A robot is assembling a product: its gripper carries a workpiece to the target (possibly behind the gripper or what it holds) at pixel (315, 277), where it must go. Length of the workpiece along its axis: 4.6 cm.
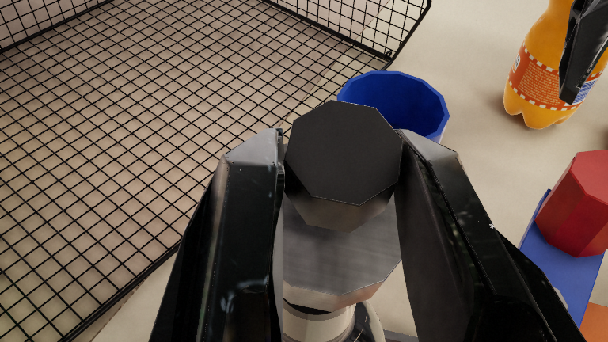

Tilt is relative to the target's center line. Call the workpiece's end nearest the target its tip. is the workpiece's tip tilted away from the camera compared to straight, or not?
yes
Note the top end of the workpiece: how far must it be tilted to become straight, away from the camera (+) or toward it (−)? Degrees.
15°
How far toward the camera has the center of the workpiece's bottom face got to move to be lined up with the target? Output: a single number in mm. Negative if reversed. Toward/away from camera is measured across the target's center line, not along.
5.4
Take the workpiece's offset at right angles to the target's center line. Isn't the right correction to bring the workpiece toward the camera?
Yes
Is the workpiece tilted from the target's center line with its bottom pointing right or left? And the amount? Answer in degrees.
Left, 2 degrees
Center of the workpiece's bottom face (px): [324, 234]
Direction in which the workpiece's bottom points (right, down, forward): [-0.04, 0.43, 0.90]
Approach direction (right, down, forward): [-0.04, 0.65, 0.76]
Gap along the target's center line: 13.2 mm
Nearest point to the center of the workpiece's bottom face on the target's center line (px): [318, 251]
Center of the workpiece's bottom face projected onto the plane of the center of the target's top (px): [320, 260]
